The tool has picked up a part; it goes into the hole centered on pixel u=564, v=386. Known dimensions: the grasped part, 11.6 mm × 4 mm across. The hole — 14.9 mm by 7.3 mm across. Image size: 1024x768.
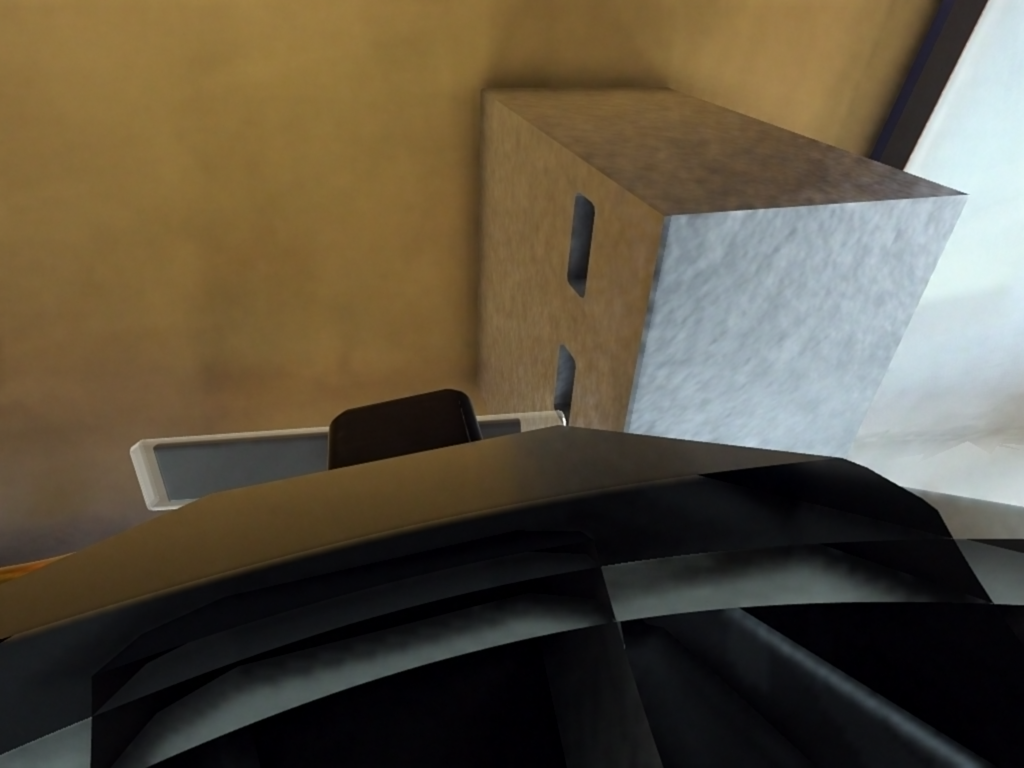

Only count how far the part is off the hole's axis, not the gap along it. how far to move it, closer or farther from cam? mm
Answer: farther, 6.8 mm
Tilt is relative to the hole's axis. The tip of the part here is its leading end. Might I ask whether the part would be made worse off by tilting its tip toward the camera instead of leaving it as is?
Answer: Yes
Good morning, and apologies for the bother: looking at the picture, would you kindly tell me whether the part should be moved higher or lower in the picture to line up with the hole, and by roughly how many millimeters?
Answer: Higher, by 9.9 mm
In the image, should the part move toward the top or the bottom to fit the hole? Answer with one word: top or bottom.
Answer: top
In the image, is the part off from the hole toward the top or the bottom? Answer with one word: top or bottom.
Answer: bottom
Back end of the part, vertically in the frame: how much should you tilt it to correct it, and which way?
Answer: 5°, down
